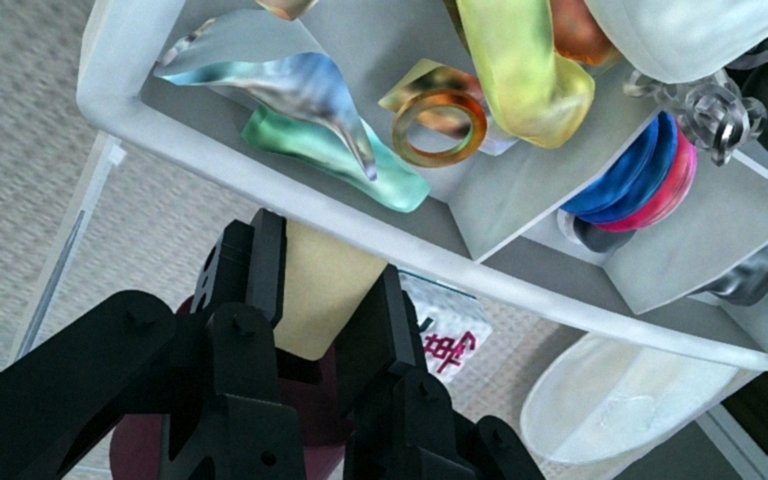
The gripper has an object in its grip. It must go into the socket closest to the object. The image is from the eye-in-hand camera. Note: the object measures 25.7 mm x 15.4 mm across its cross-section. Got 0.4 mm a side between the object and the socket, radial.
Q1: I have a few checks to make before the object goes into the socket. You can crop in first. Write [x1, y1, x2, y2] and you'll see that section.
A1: [130, 210, 390, 470]
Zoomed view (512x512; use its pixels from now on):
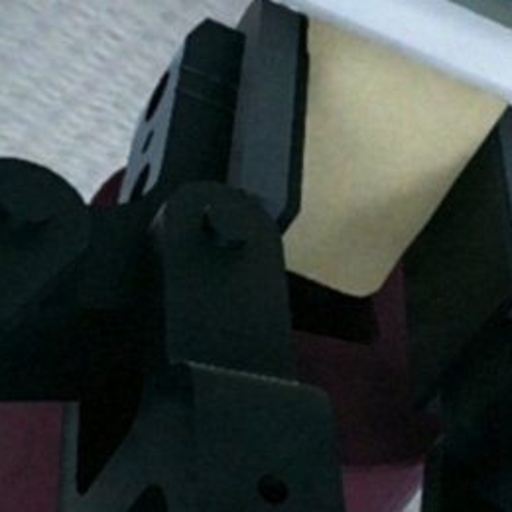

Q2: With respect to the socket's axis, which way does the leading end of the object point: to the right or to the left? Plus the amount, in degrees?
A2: left, 1°

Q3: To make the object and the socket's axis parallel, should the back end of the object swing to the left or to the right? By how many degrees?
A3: left, 1°

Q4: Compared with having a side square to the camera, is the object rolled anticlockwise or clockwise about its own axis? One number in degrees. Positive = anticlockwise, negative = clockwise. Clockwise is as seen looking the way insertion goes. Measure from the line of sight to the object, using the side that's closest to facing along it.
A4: 19

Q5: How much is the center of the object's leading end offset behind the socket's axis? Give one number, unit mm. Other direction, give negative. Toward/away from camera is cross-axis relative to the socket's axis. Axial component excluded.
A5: -9.8

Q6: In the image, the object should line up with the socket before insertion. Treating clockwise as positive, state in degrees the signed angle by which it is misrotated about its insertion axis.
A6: +9°

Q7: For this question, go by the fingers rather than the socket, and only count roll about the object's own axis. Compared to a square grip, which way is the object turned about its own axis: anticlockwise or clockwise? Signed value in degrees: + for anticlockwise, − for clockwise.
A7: -2

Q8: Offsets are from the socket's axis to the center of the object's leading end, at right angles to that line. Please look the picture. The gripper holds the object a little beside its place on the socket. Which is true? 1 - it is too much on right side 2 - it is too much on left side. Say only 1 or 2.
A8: 2

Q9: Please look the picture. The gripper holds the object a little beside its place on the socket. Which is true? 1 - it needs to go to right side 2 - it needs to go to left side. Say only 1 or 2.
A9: 1
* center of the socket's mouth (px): (295, 290)
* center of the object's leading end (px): (289, 239)
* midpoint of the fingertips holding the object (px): (357, 135)
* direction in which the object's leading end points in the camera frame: [-0.52, 0.76, 0.39]
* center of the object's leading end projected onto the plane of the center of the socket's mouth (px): (244, 310)
